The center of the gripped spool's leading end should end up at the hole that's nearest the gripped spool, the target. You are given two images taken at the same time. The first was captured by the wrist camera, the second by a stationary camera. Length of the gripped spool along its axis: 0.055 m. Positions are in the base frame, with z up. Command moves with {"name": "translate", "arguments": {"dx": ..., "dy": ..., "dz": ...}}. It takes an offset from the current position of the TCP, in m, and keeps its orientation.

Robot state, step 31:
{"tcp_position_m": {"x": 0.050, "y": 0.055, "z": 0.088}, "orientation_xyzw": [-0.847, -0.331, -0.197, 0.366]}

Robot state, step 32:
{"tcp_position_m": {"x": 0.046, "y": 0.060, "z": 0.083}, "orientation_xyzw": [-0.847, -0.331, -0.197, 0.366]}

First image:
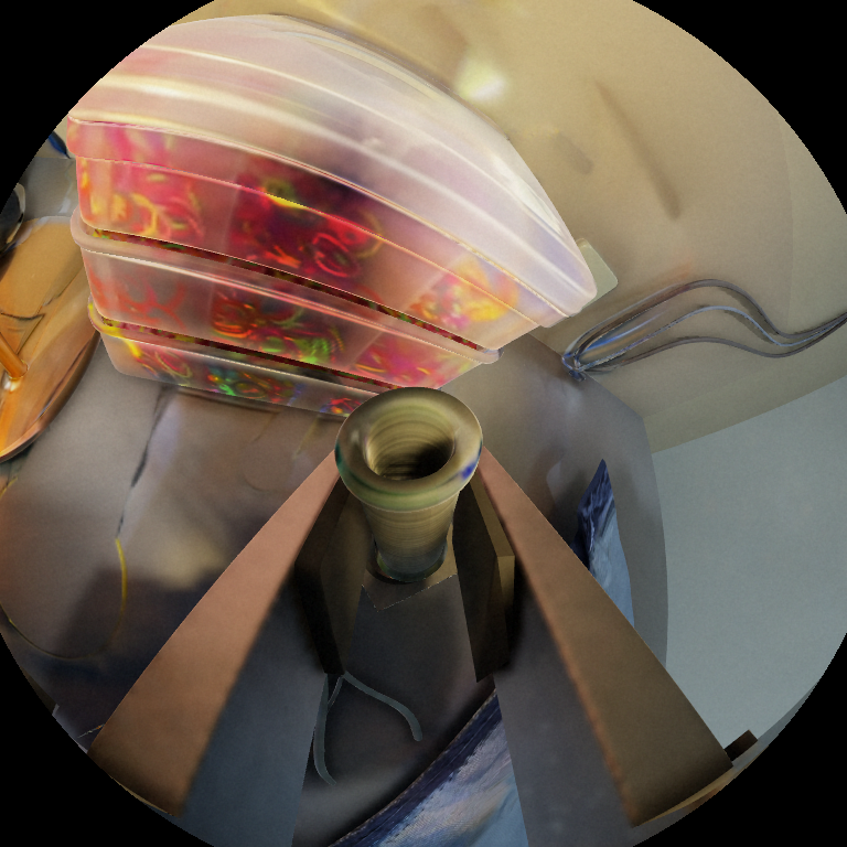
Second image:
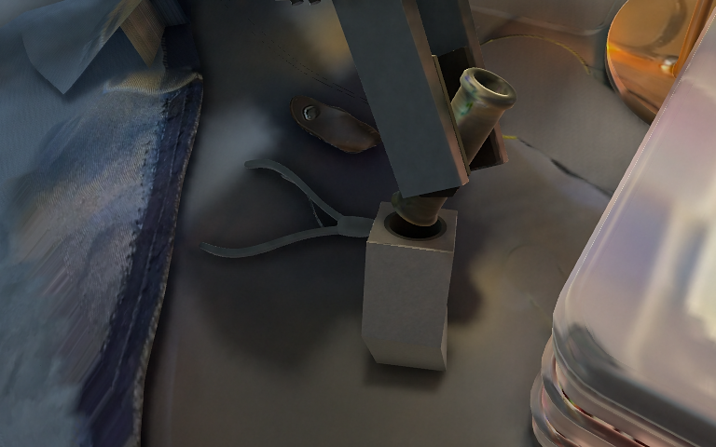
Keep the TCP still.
{"name": "translate", "arguments": {"dx": 0.000, "dy": 0.000, "dz": 0.000}}

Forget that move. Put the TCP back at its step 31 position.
{"name": "translate", "arguments": {"dx": 0.004, "dy": -0.005, "dz": 0.005}}
